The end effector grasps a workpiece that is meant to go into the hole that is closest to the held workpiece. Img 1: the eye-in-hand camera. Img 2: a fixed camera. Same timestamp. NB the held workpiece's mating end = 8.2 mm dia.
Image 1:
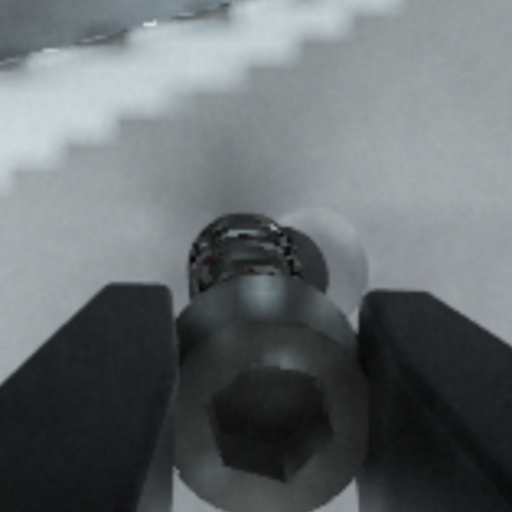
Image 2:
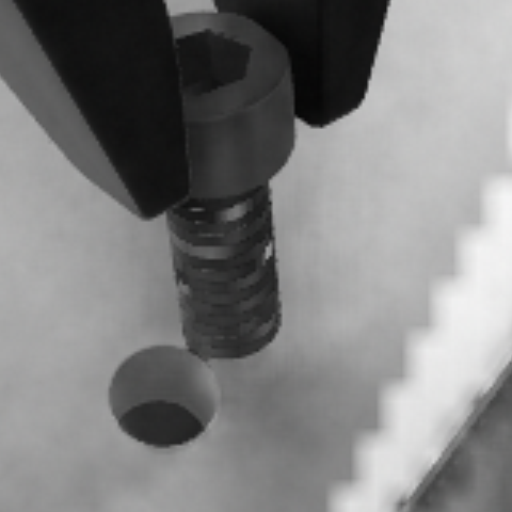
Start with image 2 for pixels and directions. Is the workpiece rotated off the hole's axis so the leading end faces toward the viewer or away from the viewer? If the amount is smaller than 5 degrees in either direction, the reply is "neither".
Toward
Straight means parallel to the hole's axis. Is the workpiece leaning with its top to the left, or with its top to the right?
Top to the left
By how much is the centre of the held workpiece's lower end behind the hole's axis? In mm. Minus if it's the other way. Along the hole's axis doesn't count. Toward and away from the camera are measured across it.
5
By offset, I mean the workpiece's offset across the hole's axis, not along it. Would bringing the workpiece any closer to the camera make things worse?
No
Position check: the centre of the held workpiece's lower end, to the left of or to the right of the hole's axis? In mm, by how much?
5 mm right
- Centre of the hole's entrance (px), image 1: (311, 267)
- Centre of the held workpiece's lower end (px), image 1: (242, 263)
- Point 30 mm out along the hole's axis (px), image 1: (412, 239)
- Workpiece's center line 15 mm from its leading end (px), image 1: (254, 337)
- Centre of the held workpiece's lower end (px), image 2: (232, 326)
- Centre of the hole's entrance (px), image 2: (164, 395)
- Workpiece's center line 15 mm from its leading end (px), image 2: (217, 194)
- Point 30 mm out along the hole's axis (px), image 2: (181, 253)
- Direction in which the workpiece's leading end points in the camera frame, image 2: [-0.04, 0.70, 0.71]
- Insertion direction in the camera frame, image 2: [-0.23, 0.39, 0.89]
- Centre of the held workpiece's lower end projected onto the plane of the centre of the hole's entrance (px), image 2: (227, 353)
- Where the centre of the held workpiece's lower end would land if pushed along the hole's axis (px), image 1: (228, 267)
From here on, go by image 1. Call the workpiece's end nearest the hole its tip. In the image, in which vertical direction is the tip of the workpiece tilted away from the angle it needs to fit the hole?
Up
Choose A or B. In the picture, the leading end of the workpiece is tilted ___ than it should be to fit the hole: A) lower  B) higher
B
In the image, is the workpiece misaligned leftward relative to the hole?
Yes
